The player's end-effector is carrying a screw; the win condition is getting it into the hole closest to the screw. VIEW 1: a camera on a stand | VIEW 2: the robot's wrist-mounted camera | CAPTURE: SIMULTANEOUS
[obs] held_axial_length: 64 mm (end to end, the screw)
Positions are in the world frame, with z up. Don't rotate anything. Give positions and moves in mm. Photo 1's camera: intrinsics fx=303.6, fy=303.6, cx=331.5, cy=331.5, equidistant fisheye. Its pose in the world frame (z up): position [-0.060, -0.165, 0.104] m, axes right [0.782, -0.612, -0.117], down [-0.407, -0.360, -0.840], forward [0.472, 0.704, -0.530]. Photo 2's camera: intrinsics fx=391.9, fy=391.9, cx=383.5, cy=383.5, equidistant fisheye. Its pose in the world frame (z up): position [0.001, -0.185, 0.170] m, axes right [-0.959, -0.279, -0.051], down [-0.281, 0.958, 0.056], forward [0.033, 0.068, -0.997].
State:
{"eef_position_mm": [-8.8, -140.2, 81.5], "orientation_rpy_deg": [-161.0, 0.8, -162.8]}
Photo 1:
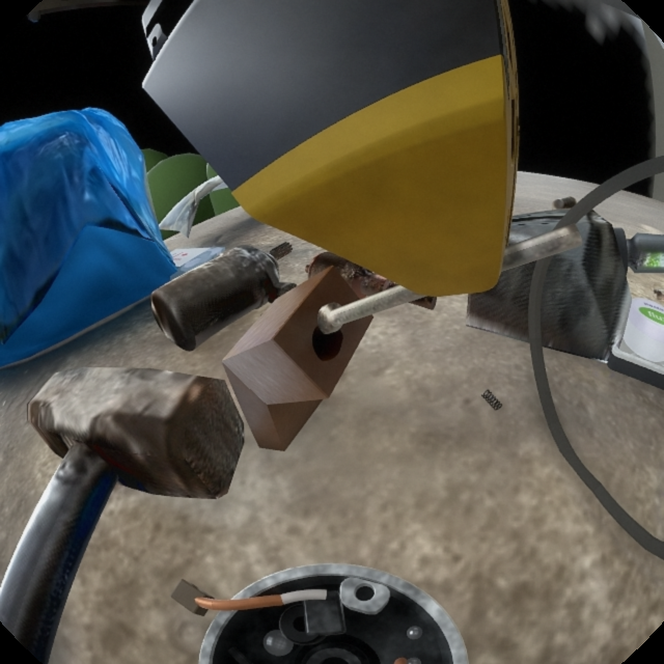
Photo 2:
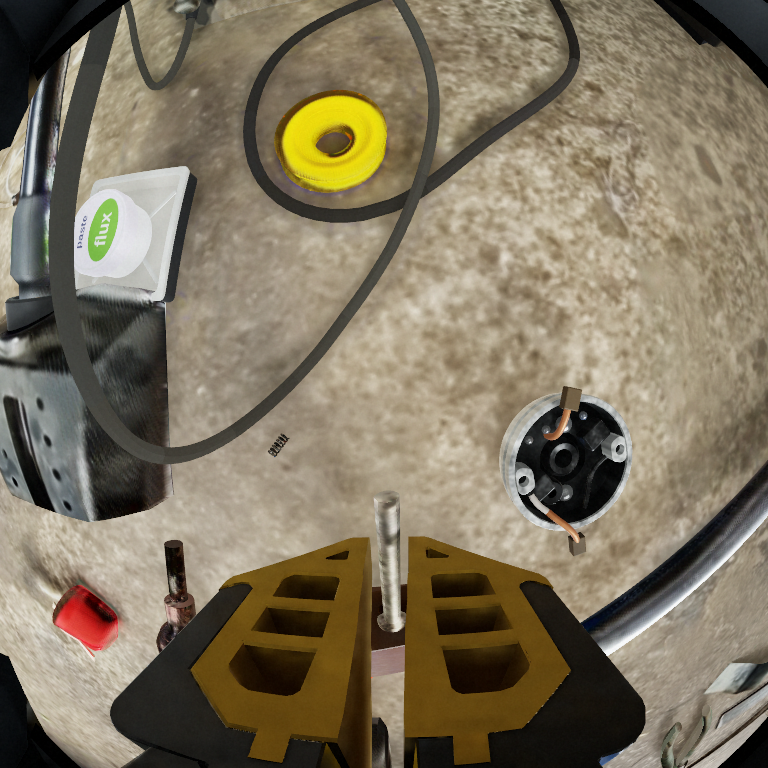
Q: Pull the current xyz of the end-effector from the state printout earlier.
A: [-8.8, -140.2, 81.5]
